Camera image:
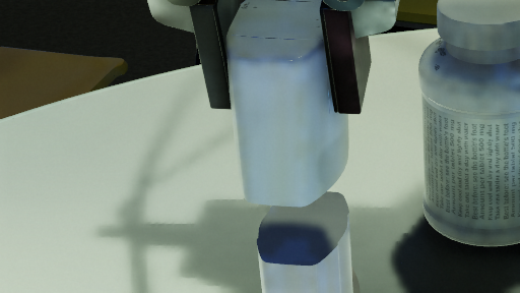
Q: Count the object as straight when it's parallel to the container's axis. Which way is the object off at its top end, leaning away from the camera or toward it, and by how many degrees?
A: Toward the camera, 2°
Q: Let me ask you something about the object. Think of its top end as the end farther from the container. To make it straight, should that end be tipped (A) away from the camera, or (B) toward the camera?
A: A
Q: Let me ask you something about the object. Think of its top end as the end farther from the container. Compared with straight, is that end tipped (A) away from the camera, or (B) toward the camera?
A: B
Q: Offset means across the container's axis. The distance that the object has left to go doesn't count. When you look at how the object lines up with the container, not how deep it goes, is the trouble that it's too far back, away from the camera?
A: No
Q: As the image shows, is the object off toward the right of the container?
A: No
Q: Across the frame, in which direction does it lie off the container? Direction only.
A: left
